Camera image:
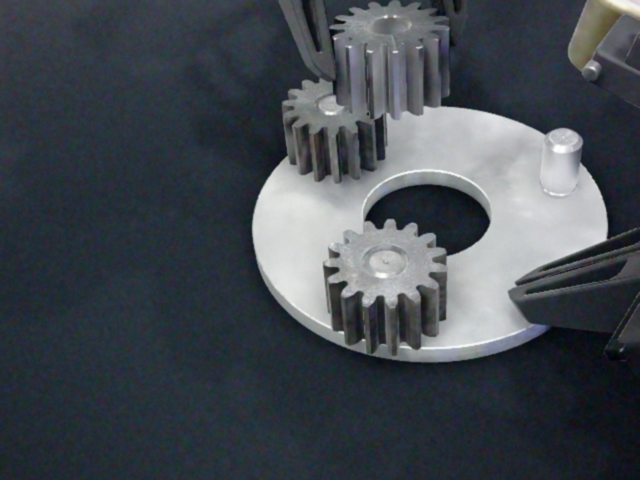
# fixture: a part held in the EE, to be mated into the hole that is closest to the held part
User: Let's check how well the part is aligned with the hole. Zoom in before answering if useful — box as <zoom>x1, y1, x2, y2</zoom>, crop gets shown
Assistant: <zoom>220, 0, 570, 350</zoom>
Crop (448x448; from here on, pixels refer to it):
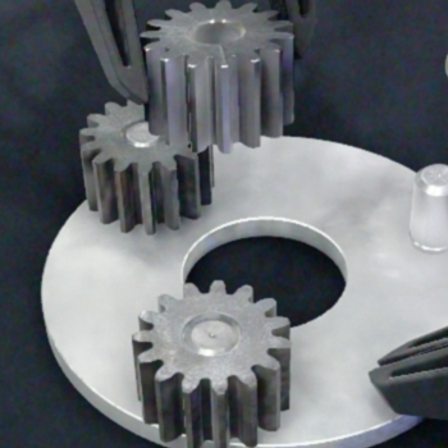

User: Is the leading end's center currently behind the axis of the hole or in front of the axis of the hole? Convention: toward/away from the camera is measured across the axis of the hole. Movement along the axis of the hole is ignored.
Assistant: Behind

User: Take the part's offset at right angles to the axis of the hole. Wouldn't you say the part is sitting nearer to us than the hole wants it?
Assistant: No

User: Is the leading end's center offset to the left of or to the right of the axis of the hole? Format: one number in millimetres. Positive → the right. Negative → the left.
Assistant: -12.5

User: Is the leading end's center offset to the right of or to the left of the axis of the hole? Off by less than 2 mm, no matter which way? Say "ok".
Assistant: Left

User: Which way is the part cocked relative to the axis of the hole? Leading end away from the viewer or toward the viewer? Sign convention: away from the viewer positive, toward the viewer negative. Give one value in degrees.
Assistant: -8

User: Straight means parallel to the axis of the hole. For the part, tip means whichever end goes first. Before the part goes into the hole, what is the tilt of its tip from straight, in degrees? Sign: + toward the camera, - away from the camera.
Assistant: +8°

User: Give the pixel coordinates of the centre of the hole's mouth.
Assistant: [264, 271]

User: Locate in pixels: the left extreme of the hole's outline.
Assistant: [182, 273]

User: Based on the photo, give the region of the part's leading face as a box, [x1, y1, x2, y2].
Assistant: [145, 83, 293, 154]

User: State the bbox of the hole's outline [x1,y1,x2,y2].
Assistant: [183, 218, 347, 330]

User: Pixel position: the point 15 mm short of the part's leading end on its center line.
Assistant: [217, 69]

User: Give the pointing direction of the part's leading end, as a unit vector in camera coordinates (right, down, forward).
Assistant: [0.07, 0.80, 0.59]

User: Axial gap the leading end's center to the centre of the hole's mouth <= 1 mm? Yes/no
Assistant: No

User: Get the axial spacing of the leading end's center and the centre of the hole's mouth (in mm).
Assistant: 50.2
